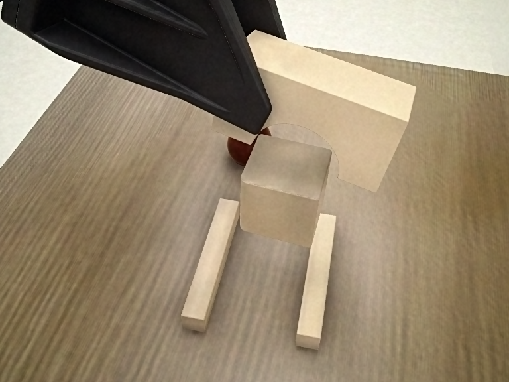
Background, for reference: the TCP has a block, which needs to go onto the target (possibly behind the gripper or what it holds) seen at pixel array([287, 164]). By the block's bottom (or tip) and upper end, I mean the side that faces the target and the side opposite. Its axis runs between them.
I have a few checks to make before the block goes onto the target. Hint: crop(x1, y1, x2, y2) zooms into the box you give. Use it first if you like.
crop(150, 40, 420, 310)
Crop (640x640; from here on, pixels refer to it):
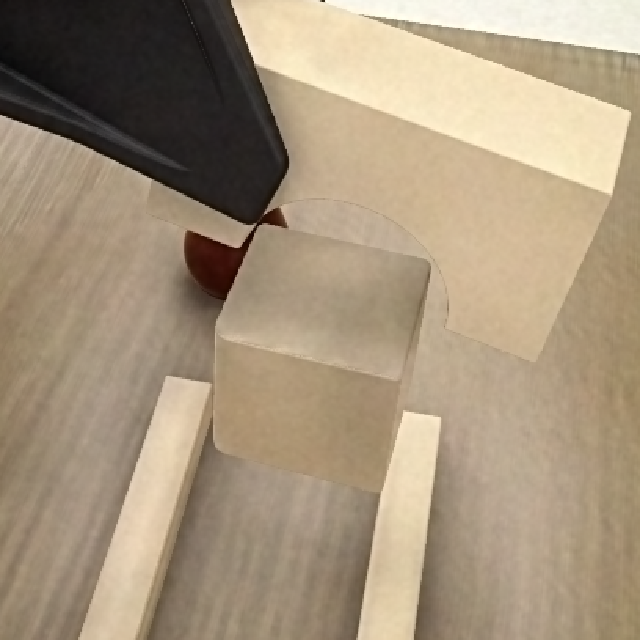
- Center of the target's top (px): [325, 295]
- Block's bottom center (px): [360, 243]
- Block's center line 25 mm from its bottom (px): [407, 100]
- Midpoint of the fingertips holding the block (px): [306, 145]
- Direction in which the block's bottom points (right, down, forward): [-0.22, 0.77, 0.60]
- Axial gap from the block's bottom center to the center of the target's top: 10.6 mm
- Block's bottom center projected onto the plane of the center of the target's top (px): [354, 292]
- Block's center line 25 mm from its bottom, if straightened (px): [375, 111]
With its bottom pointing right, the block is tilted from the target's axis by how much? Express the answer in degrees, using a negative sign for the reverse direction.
-10.2
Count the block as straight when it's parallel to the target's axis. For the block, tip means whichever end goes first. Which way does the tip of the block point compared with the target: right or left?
Left
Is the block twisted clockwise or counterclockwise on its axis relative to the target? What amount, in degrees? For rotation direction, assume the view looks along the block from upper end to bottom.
Clockwise, 3.4 degrees
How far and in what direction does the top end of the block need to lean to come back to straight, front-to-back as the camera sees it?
10.6° toward the camera
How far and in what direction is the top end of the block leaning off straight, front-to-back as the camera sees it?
10.6° away from the camera
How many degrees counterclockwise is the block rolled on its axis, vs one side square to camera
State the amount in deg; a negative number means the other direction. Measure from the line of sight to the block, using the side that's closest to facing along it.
-5.5
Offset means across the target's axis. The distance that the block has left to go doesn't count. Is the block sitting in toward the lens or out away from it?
out
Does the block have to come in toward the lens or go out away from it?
in
